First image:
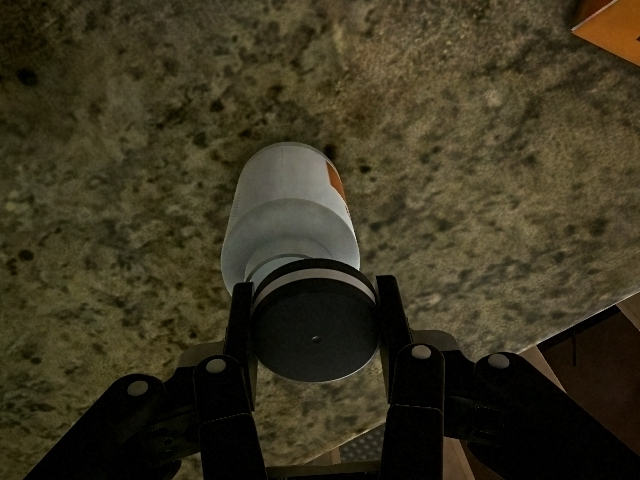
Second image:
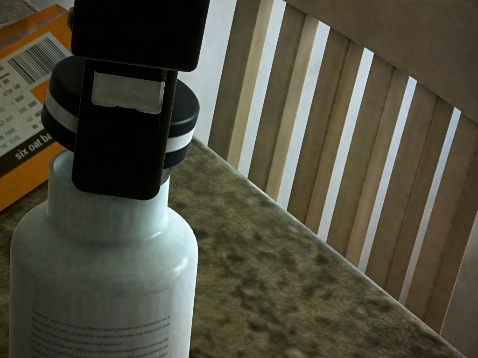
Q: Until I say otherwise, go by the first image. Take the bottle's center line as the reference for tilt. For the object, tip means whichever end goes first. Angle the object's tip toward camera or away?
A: away
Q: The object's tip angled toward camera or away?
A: toward
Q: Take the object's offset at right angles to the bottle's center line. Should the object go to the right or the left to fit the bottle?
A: It should go to the left.
